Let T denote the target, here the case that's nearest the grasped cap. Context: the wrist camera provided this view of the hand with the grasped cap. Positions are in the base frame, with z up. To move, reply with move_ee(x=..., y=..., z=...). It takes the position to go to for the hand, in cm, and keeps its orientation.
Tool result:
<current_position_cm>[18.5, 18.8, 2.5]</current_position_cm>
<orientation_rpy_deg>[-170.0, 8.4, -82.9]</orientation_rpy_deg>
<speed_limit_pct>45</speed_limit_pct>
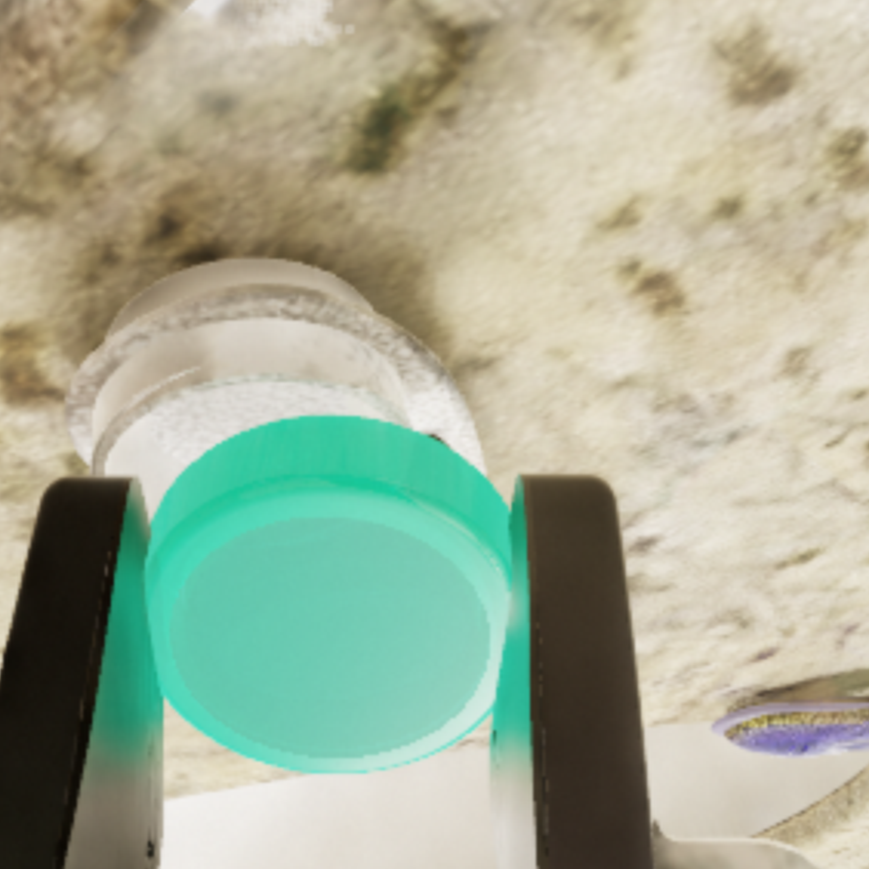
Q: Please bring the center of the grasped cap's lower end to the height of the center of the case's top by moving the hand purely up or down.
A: move_ee(x=18.5, y=18.8, z=1.5)

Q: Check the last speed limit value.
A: 45%

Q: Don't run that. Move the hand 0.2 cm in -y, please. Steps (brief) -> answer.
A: Now at [18.5, 18.8, 2.5]
Move by [0.0, -0.2, 0.0]
x: 18.5 + 0.0 = 18.5
y: 18.8 - 0.2 = 18.6
z: 2.5 + 0.0 = 2.5
Final answer: move_ee(x=18.5, y=18.6, z=2.5)
